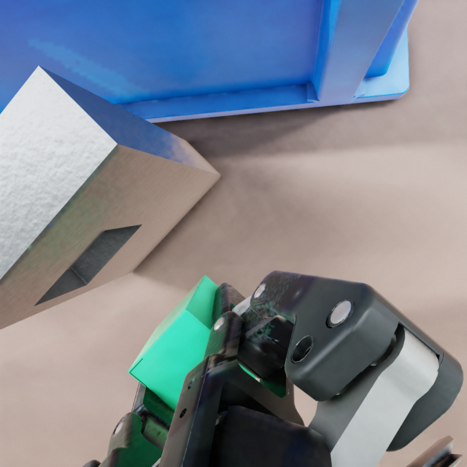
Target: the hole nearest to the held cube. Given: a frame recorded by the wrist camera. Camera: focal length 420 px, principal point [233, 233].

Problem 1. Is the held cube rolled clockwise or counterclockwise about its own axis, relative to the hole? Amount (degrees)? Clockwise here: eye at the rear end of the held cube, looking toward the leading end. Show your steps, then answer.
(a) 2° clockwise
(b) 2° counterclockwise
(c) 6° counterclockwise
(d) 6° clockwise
Across its leading end, its midline runs from [142, 348] to [196, 290]
Matched to the hole, that would run from [141, 350] to [197, 288]
So it's rolled about 6° counterclockwise
So: c
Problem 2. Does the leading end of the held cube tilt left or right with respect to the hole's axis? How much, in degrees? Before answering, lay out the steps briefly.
Leading end at [168, 319]
10 mm back along its center line: [187, 335]
If it were straight, that would be at [186, 337]
The difference has a component of 2.4 px right
At about 2.59 px/mm, that's 2.4 / 2.59 = 0.9 mm
Its rear end leans asin(0.9 / 10) = 5° that way, so its leading end points left
So: left, 5°
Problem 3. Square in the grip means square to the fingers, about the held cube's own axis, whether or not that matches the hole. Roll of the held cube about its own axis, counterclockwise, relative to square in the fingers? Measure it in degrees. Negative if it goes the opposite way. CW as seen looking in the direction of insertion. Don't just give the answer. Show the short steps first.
Across its leading end, its midline runs from [142, 348] to [196, 290]
Square in the fingers, that would run from [141, 350] to [197, 288]
So it's rolled about 6° counterclockwise
So: 6
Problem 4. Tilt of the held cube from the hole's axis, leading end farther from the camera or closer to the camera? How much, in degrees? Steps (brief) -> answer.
If it were straight, the held cube would be seen about 89° from end-on
It's seen about 95° from end-on
Its rear end leans 95 - 89 = 6° farther from the camera, so its leading end points closer to the camera
So: closer, 6°
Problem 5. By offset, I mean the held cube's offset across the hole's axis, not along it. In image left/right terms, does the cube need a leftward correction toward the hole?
Yes
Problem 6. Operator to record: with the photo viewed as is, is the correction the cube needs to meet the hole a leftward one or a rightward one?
Leftward
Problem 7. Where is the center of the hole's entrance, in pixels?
[93, 261]
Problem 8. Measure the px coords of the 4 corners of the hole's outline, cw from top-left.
[101, 230], [142, 224], [86, 284], [33, 306]
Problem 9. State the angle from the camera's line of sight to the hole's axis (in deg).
77°
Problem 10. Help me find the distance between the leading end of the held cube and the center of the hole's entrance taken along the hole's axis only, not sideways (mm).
37.1 mm
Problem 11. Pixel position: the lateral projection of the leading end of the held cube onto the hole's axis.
[159, 329]
